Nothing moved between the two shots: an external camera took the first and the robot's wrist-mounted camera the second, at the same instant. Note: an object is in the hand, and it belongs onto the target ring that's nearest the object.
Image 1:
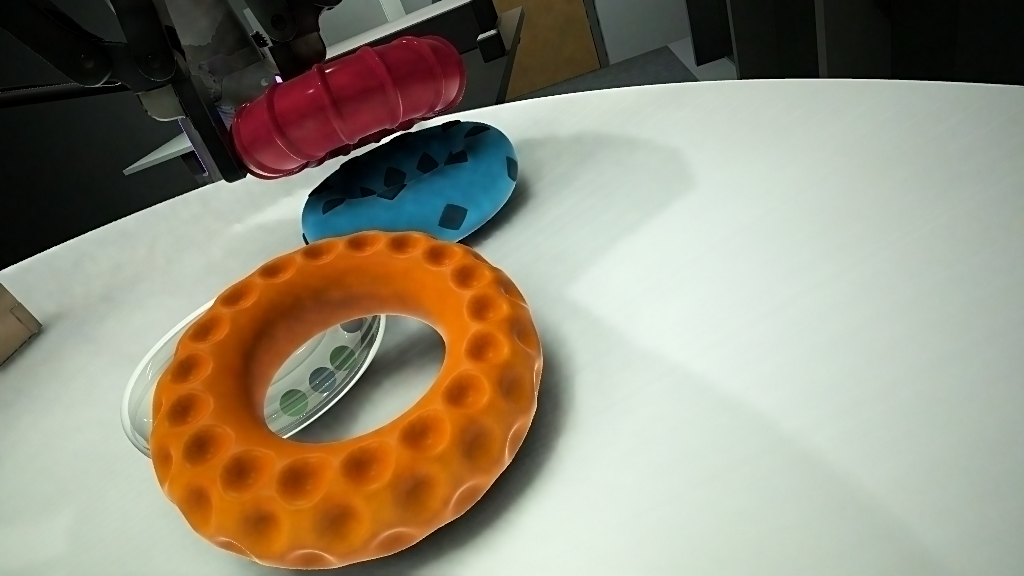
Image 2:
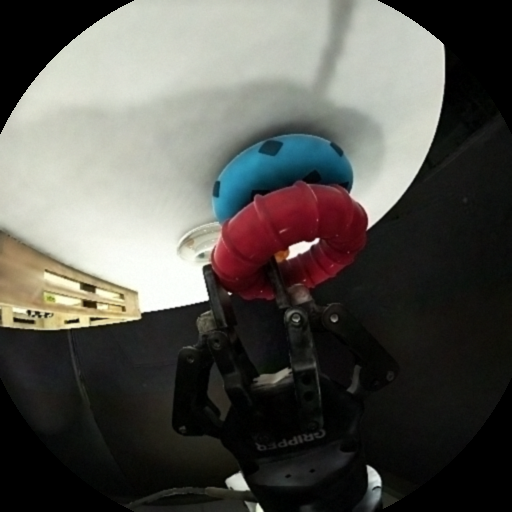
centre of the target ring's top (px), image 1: [396, 158]
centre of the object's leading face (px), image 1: [367, 143]
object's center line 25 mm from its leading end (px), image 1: [340, 82]
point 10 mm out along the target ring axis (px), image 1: [386, 136]
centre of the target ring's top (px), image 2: [292, 214]
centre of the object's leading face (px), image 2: [286, 234]
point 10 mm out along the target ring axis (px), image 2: [297, 228]
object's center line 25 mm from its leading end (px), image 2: [300, 268]
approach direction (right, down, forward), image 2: [-0.25, -0.93, 0.26]
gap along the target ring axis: 11 mm
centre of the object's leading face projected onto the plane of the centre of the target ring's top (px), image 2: [281, 219]
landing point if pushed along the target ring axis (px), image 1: [379, 167]
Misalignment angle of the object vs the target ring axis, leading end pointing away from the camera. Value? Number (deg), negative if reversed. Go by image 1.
-15.4
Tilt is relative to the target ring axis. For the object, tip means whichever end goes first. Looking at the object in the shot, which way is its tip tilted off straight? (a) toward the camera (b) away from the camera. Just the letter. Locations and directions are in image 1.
a
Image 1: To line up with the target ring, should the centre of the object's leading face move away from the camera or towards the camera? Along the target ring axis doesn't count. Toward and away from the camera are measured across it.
away
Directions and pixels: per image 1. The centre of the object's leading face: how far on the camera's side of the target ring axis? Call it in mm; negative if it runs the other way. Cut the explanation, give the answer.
+3
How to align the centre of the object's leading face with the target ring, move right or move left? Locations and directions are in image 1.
right
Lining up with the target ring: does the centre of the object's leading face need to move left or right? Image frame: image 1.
right
